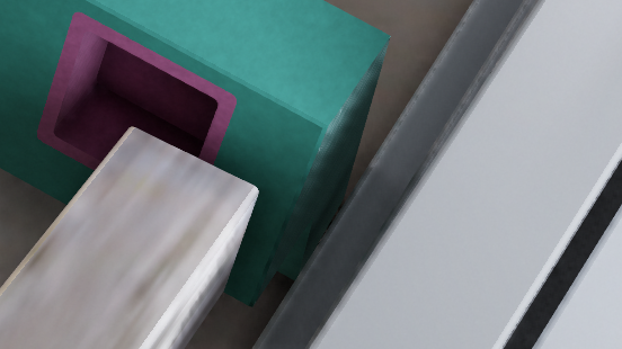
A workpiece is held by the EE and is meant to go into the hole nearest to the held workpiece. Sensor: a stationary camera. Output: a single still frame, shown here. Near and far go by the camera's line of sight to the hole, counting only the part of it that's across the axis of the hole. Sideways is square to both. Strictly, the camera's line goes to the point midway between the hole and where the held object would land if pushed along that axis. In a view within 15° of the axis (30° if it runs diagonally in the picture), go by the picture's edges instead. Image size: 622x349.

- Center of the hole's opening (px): x=133, y=118
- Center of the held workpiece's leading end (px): x=176, y=210
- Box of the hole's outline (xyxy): [52, 28, 219, 205]
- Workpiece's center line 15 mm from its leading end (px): x=136, y=265
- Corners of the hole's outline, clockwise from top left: x=85, y=28, x=219, y=101, x=180, y=205, x=52, y=134
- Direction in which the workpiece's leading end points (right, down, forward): [0.40, -0.48, 0.78]
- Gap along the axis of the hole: 9 mm
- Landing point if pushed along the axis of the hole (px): x=202, y=175
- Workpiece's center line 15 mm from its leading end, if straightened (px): x=132, y=270
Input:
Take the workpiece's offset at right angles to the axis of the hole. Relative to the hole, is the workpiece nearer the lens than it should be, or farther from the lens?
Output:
Farther
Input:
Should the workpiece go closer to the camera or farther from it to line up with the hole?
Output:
Closer
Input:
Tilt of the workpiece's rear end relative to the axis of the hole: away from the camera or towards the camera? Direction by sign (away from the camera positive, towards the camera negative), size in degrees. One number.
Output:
-5.1
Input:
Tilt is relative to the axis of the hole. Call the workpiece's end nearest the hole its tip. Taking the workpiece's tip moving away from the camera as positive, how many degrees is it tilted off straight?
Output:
5.1°
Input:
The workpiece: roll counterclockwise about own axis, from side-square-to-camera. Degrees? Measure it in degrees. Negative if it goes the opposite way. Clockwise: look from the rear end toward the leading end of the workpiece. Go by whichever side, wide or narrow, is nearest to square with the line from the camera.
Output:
+13.7
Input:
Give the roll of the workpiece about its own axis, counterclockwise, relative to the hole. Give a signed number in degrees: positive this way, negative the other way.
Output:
+2.6
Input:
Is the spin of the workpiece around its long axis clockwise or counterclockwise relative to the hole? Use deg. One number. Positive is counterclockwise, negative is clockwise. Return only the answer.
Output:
+2.6
